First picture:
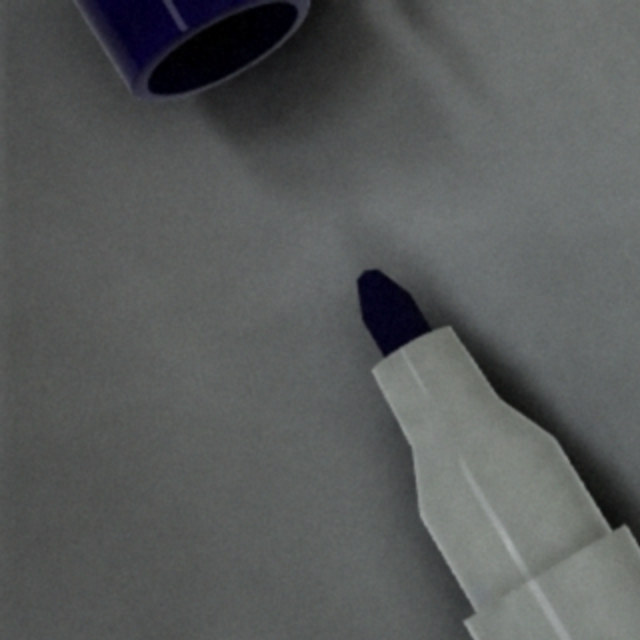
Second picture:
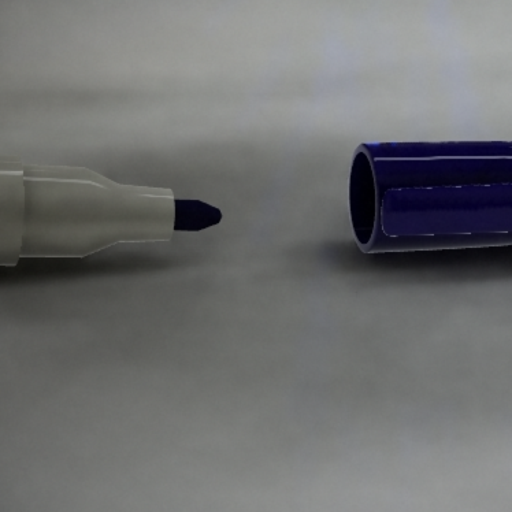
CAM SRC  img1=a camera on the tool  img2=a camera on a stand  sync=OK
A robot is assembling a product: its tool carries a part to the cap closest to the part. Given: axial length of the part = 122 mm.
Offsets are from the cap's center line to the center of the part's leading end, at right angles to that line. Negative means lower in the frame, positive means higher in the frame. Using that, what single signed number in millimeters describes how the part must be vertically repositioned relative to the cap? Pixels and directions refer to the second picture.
+1.9 mm

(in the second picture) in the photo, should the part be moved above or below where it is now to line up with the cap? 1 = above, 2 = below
1

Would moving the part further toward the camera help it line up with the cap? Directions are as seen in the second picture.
Yes

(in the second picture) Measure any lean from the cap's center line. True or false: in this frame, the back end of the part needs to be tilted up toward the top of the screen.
False

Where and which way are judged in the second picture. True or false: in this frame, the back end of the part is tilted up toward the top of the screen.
True
